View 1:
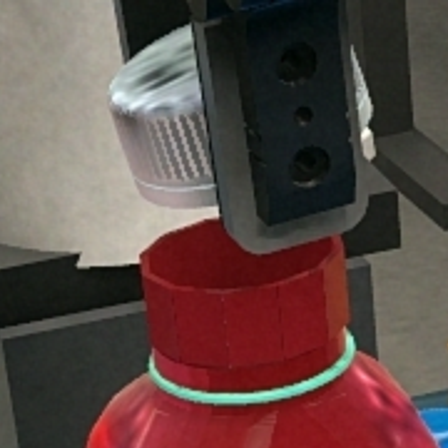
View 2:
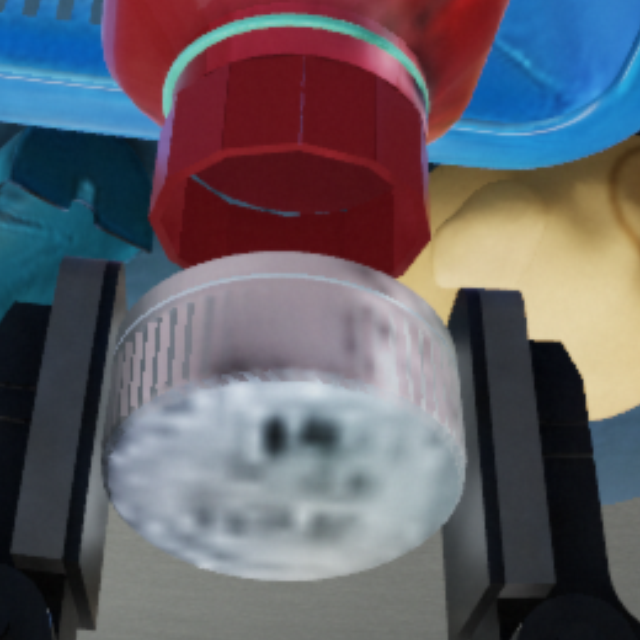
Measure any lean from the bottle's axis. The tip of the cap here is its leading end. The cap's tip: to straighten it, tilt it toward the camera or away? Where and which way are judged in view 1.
Toward, by 4°.
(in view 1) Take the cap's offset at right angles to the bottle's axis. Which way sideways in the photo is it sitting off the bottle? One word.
right
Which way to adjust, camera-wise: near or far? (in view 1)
Near.
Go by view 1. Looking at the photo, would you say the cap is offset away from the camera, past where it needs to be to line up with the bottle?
Yes
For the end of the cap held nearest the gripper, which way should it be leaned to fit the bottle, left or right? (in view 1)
right
